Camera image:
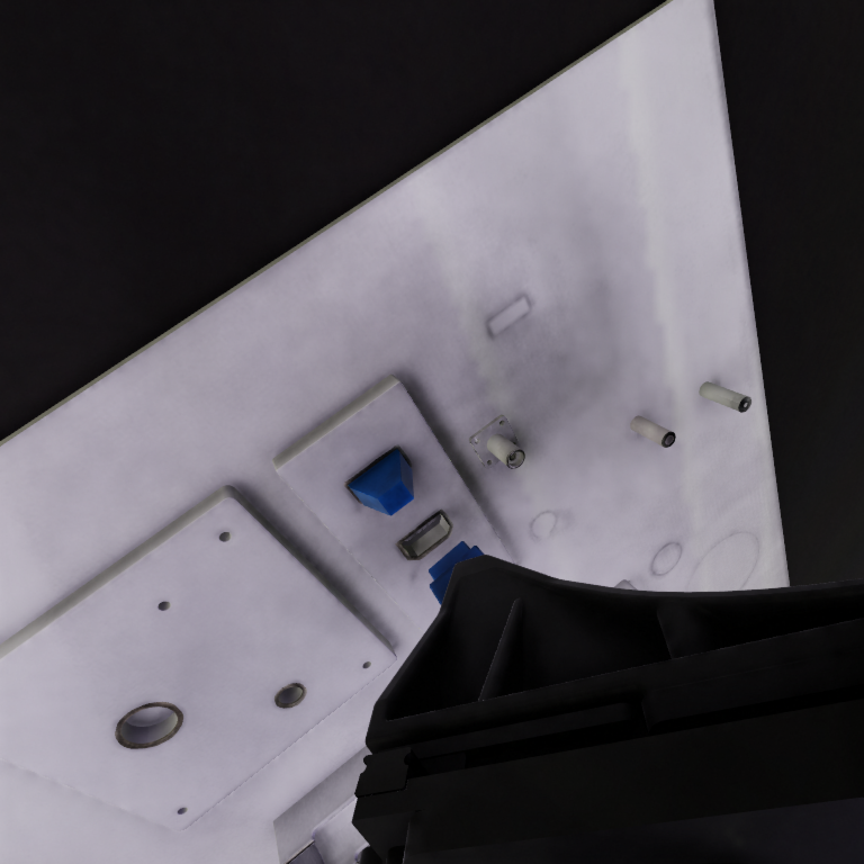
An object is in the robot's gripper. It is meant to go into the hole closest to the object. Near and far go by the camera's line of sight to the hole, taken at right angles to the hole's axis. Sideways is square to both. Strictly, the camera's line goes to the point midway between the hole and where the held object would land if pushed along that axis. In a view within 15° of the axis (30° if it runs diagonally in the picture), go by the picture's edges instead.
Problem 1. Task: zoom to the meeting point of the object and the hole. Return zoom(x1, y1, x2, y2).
zoom(370, 480, 510, 620)
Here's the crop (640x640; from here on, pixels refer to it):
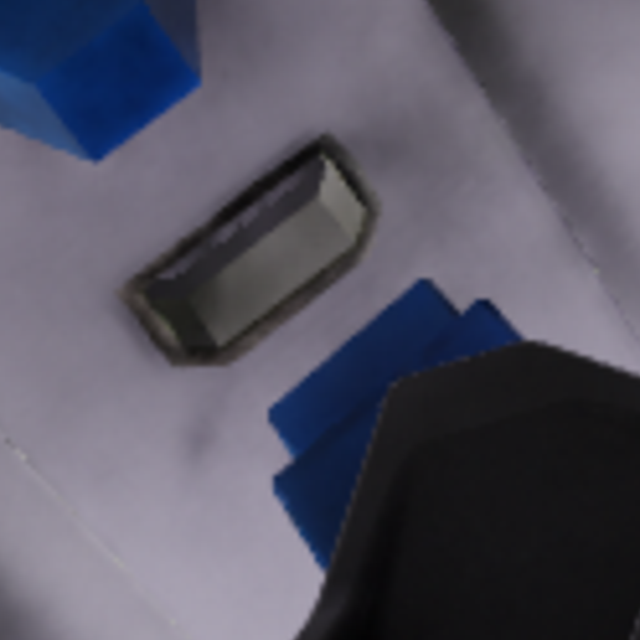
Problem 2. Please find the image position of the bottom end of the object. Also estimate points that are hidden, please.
[373, 376]
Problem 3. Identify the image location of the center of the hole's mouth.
[261, 261]
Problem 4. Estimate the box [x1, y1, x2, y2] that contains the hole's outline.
[146, 157, 365, 353]
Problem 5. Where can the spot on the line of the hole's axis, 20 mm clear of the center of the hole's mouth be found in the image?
[363, 401]
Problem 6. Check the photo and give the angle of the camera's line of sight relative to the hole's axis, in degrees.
42.4°
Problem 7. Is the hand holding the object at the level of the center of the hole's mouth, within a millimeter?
No
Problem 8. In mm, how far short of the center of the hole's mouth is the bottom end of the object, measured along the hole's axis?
17.7 mm
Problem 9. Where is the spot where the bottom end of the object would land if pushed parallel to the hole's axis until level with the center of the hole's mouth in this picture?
[282, 253]
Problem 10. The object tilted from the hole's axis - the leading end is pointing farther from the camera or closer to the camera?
Farther
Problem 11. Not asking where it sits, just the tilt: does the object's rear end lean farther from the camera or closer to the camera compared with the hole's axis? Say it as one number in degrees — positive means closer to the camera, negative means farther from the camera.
13.2
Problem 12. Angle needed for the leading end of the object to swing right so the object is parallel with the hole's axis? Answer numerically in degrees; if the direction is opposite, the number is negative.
-0.1
